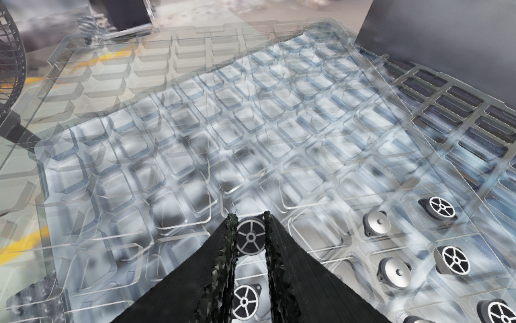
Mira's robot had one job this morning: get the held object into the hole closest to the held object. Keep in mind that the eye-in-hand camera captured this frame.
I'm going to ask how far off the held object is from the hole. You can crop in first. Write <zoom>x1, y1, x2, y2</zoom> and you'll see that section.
<zoom>200, 180, 310, 290</zoom>
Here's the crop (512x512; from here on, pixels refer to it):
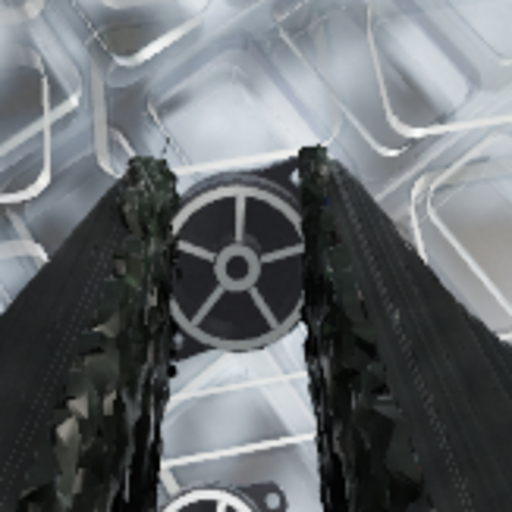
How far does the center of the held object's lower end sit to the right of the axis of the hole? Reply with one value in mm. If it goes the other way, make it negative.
0.3
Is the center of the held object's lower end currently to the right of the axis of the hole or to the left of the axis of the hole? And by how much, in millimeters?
Right, 0.3 mm
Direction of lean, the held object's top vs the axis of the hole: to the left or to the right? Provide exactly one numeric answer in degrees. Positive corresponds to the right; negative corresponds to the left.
0
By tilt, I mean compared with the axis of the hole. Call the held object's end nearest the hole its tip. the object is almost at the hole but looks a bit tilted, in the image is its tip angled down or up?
its tip is angled up.
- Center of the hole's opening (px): [241, 289]
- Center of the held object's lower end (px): [238, 252]
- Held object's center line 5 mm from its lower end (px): [237, 263]
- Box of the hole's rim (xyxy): [96, 179, 396, 414]
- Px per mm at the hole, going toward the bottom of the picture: 7.1
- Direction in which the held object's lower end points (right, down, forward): [-0.02, 0.14, 0.99]
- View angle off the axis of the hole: 7°
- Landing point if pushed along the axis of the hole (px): [243, 289]
